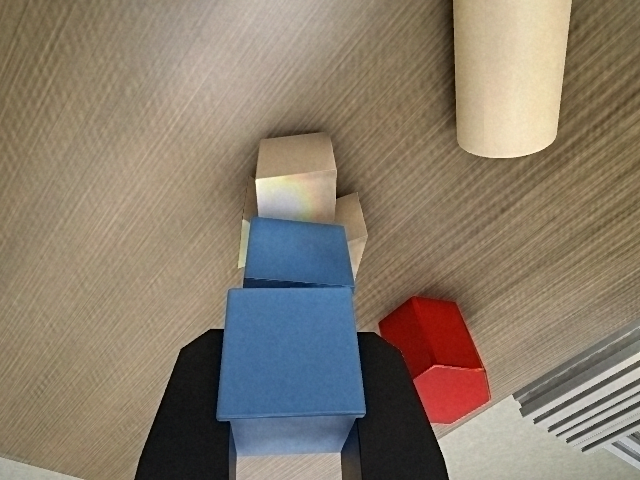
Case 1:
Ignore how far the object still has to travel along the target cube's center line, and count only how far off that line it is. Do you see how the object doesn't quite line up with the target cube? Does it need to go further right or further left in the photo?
It needs to go further right.
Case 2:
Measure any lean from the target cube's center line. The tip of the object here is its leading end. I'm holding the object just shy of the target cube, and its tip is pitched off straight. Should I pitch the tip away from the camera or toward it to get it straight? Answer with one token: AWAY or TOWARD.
AWAY
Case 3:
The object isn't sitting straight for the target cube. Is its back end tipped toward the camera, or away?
Away
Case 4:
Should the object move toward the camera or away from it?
away
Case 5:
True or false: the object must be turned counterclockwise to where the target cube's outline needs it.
False
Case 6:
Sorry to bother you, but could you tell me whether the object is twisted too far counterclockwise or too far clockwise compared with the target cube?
Counterclockwise
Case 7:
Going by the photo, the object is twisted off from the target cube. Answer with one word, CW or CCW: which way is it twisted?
CCW
